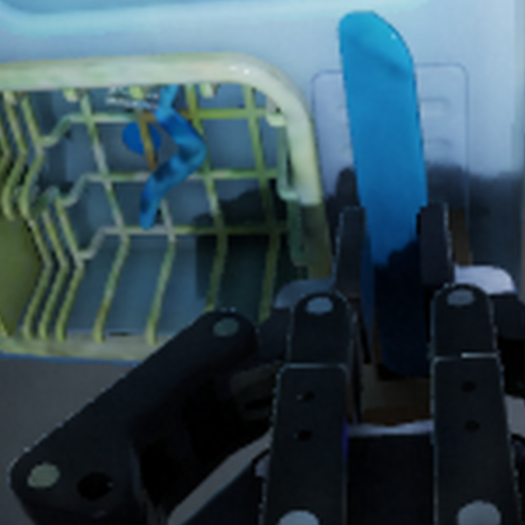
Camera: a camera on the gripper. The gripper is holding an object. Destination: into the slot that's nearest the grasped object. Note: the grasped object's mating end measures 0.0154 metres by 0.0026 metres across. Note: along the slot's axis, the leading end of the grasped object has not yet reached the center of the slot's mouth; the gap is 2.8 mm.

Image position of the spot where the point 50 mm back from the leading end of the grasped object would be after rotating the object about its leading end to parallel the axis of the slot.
x=390, y=241
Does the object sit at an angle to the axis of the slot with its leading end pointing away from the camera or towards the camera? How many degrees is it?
Towards, 9.4°
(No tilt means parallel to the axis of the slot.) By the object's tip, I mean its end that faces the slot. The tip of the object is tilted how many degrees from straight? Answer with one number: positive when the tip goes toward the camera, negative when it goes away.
+9.4°
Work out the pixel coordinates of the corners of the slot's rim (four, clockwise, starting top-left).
x=375, y=363, x=442, y=358, x=444, y=376, x=375, y=381
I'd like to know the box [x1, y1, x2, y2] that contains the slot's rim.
[375, 358, 444, 381]
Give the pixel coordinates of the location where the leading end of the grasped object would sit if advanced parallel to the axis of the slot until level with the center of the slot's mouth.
x=411, y=380
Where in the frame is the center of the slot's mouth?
x=409, y=370
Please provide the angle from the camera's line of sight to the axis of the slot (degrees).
40.5°
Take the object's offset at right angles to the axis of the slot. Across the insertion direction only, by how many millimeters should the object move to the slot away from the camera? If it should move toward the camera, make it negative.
+4.0 mm
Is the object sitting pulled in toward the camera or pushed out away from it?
Pulled in toward the camera, 4.0 mm.
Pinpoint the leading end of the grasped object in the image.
x=410, y=374
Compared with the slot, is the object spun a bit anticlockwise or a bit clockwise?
clockwise
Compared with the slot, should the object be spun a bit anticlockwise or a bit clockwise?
anticlockwise
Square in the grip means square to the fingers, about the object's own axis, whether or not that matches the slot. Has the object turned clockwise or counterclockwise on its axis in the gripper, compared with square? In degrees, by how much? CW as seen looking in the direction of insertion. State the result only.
Clockwise, 17.0°
